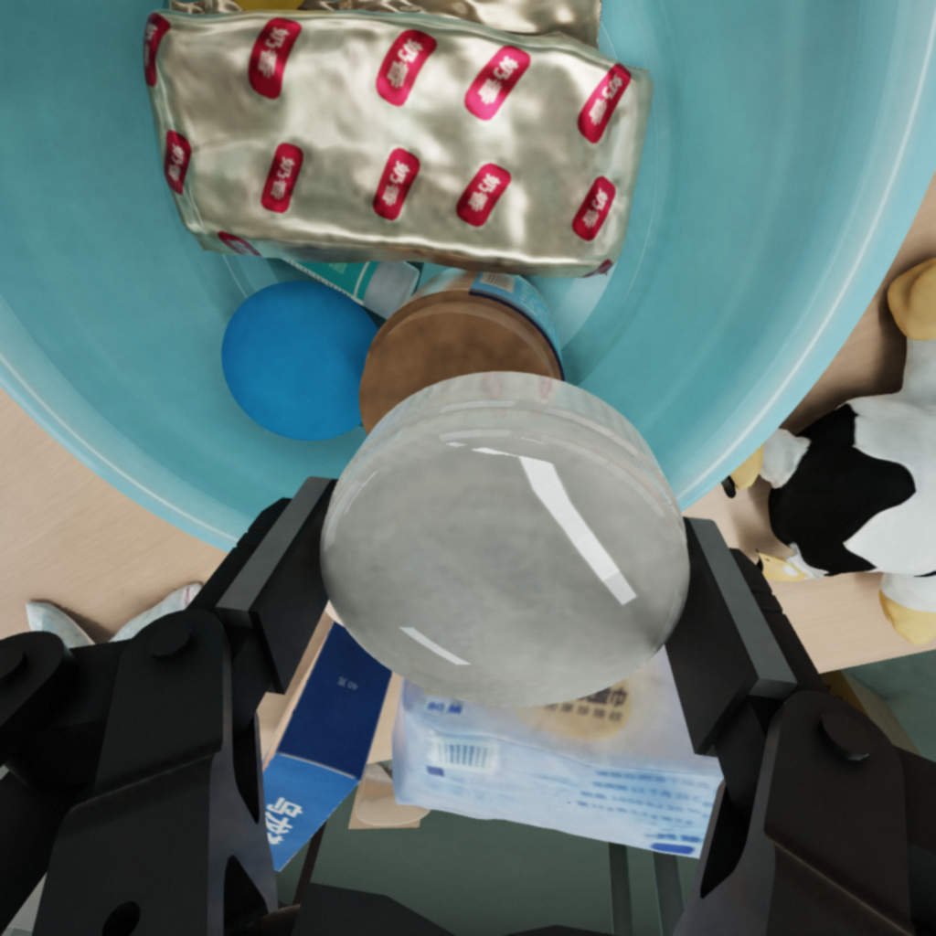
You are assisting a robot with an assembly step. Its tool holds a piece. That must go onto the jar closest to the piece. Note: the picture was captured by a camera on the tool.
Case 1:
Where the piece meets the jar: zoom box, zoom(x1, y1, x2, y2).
zoom(300, 230, 840, 770)
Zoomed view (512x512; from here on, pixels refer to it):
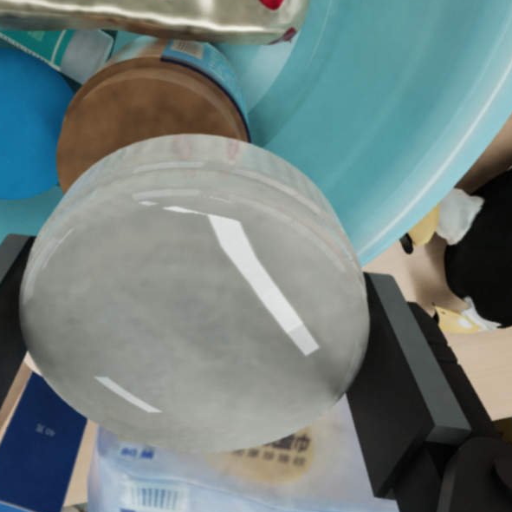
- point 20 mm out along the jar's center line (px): (138, 205)
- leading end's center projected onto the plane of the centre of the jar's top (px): (199, 186)
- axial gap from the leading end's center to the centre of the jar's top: 46.1 mm
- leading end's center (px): (191, 276)
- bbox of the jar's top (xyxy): [56, 77, 244, 252]
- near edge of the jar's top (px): (164, 78)
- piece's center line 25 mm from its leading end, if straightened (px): (183, 359)

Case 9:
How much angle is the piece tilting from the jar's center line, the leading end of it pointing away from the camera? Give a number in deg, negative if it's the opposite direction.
+3
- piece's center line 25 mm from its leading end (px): (184, 355)

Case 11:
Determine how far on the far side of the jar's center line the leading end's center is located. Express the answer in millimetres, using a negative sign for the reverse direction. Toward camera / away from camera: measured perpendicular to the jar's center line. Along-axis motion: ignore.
+0.4
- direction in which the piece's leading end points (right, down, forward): [0.12, -0.50, 0.86]
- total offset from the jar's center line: 17.3 mm
